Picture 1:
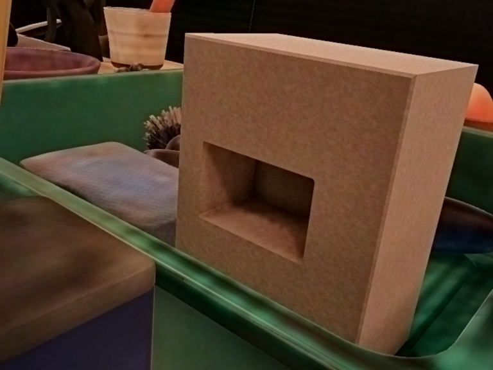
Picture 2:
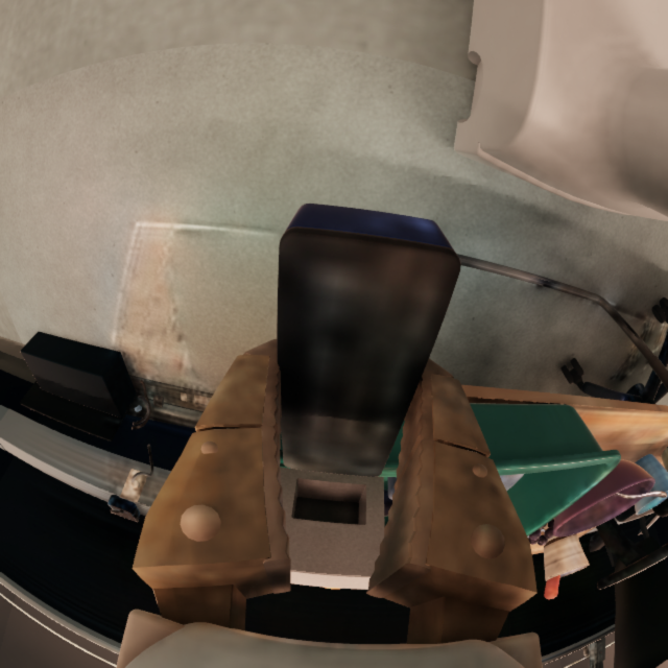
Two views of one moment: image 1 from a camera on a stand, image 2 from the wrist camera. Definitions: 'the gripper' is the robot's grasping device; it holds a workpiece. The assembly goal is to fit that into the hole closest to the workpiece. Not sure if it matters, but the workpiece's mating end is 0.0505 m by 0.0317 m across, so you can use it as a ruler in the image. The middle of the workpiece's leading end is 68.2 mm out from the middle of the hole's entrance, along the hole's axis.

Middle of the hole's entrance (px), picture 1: (250, 200)
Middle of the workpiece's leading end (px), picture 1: (97, 277)
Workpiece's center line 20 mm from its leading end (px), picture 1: (23, 307)
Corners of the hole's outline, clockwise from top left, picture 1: (202, 140), (315, 179), (302, 265), (198, 216)
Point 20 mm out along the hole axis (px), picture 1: (212, 214)
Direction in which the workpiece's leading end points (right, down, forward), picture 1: [0.64, -0.22, 0.74]
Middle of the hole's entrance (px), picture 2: (330, 501)
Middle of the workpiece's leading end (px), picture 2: (333, 449)
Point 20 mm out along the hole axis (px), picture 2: (333, 490)
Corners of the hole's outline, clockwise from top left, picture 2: (297, 477), (366, 484), (366, 525), (291, 517)
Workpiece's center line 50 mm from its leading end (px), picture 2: (345, 387)
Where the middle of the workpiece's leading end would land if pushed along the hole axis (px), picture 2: (324, 498)
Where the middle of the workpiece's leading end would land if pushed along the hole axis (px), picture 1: (258, 208)
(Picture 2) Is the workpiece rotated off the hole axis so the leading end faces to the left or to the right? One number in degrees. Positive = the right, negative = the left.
0
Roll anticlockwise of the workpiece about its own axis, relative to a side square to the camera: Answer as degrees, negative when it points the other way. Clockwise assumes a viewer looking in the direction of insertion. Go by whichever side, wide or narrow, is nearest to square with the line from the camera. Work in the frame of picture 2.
5
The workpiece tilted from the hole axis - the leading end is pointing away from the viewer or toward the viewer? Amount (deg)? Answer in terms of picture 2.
0 degrees
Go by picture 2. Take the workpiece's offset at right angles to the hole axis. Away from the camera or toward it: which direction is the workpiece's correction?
Toward the camera.
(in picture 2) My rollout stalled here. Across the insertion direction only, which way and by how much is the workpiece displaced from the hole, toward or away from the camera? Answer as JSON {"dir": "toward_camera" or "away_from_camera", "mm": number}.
{"dir": "away_from_camera", "mm": 1.5}
